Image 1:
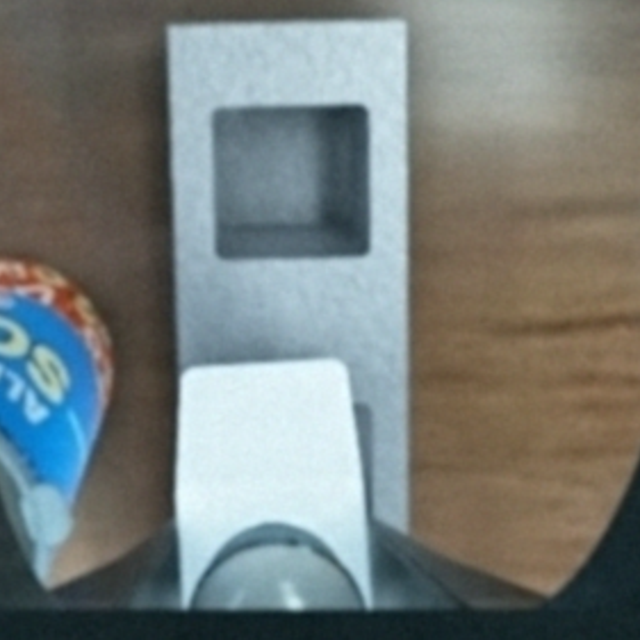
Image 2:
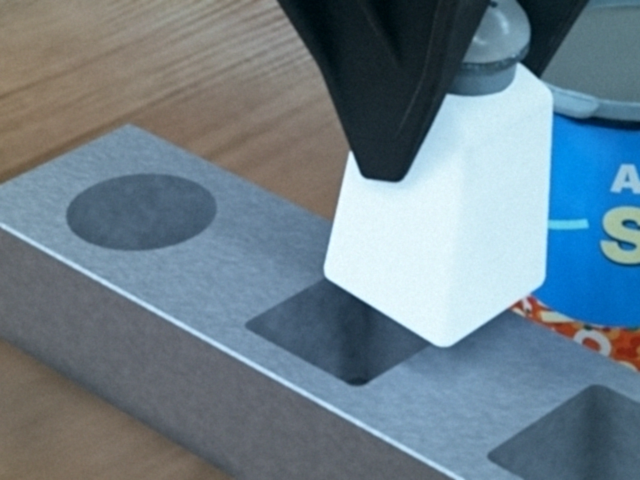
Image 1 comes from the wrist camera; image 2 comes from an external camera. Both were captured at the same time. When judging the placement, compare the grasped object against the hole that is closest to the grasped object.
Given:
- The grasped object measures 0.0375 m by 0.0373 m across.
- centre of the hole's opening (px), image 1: (296,476)
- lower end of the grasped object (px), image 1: (268,443)
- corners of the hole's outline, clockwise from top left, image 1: (218,405), (372,402), (373,546), (222,548)
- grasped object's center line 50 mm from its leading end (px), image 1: (274,569)
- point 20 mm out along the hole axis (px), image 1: (302,527)
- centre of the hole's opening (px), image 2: (355,322)
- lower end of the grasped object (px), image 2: (434,280)
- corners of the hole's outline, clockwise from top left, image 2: (239,325), (354,260), (472,319), (357,389)
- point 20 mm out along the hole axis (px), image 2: (354,250)
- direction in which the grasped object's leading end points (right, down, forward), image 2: [-0.07, 0.80, 0.59]
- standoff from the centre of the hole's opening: 16 mm
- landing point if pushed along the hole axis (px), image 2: (434,338)
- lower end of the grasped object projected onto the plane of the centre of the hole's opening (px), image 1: (266,408)
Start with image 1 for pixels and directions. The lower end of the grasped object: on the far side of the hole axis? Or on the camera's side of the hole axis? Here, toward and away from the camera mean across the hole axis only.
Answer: camera's side
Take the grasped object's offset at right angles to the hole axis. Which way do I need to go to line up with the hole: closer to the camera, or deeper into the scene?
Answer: Deeper into the scene.
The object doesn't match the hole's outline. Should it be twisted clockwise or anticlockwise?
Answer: clockwise
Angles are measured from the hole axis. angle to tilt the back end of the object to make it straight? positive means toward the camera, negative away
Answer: -8°
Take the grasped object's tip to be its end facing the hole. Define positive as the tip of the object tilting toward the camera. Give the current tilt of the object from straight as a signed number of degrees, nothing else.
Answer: -8
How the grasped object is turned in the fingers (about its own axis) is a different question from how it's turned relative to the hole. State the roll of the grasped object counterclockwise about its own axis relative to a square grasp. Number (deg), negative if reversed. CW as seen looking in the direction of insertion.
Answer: 3
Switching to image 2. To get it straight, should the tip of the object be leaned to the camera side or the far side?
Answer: Lean it 5° to the camera side.
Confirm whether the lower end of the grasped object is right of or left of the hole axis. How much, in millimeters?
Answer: right, 18 mm
